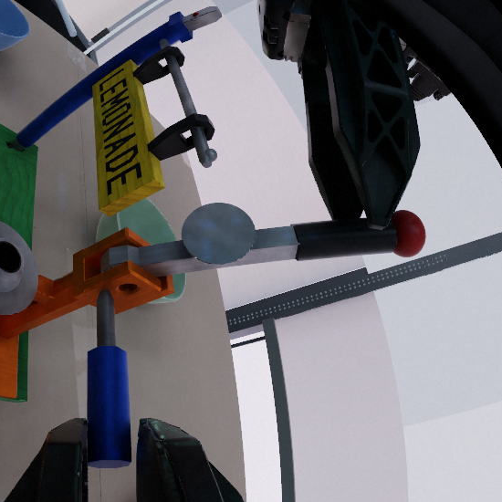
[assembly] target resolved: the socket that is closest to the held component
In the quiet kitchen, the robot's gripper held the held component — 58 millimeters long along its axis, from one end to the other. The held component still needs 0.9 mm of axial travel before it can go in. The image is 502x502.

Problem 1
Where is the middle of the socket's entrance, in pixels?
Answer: (128, 288)
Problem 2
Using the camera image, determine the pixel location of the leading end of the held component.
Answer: (104, 292)
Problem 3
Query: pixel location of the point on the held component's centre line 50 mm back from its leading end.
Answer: (108, 435)
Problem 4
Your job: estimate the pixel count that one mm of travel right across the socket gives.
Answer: 2.9
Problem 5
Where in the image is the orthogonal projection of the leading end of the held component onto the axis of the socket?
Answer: (128, 291)
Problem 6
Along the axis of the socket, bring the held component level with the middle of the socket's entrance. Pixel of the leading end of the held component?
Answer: (104, 289)
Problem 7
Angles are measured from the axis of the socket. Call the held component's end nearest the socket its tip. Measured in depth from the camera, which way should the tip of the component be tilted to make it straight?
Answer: Toward the camera
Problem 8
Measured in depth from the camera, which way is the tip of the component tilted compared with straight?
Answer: Away from the camera
